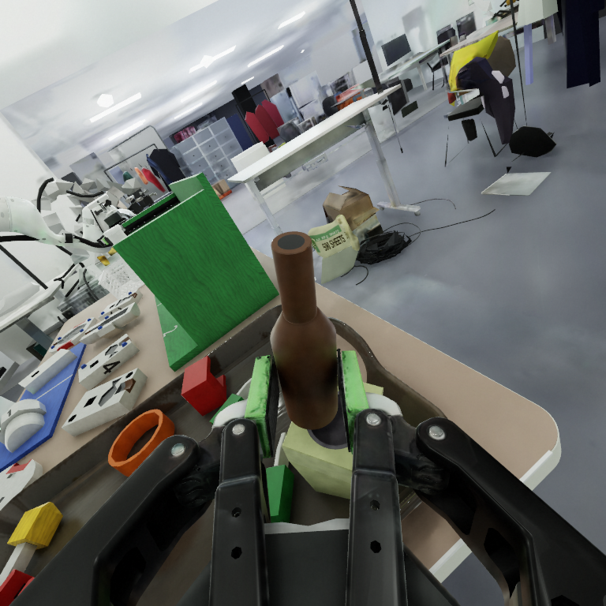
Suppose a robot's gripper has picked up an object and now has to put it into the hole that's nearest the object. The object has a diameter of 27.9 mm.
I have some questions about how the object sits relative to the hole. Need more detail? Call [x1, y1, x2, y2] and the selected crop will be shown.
[210, 250, 470, 510]
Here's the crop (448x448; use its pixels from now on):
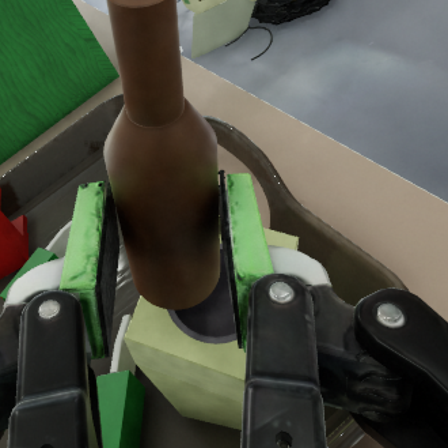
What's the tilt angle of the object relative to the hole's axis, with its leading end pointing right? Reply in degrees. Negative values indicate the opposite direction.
-2
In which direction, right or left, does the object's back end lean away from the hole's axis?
Right
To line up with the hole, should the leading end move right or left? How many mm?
Right, 11.5 mm
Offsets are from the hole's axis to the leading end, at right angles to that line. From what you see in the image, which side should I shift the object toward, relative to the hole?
The right
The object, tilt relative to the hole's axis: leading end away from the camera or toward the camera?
Toward
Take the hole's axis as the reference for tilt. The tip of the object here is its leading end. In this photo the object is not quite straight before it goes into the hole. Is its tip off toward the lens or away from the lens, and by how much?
Toward the lens, 5°
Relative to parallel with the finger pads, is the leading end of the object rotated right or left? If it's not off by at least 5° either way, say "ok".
ok
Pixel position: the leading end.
(175, 267)
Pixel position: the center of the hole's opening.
(214, 290)
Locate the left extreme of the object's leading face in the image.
(131, 273)
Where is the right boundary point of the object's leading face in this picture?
(219, 261)
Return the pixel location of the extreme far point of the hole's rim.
(207, 248)
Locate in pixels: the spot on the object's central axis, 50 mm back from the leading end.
(162, 166)
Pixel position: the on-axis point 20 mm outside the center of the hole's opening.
(212, 265)
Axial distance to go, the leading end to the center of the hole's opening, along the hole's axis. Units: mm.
23.5 mm
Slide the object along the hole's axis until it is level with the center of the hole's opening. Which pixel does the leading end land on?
(182, 297)
